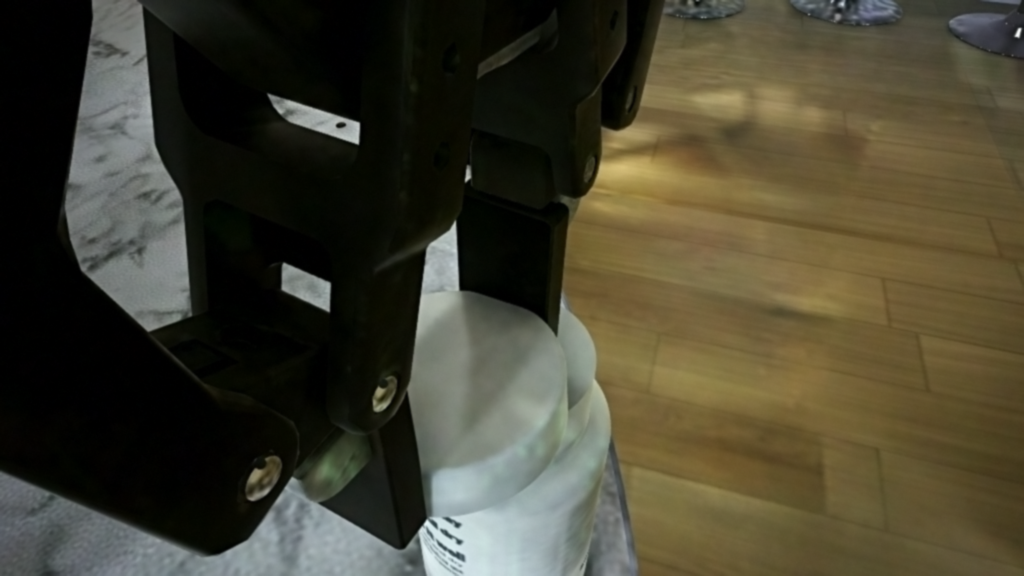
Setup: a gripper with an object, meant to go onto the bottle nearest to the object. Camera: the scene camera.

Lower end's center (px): (450, 412)
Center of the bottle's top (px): (506, 353)
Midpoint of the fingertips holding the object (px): (448, 416)
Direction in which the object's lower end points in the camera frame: [0.06, 0.76, 0.64]
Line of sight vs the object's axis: 40.1°
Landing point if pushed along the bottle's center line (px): (451, 420)
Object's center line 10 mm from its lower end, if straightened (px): (448, 380)
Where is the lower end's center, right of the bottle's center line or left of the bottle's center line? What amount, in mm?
12.1 mm left
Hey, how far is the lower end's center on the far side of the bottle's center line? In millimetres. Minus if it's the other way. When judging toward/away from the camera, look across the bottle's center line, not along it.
-17.5
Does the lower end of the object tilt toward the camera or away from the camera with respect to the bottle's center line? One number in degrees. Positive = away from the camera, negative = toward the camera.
-2.9
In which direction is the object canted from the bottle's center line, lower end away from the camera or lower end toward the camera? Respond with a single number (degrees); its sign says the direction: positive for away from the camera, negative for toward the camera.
-2.9
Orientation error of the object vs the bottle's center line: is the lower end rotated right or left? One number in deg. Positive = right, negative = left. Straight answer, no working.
3.8
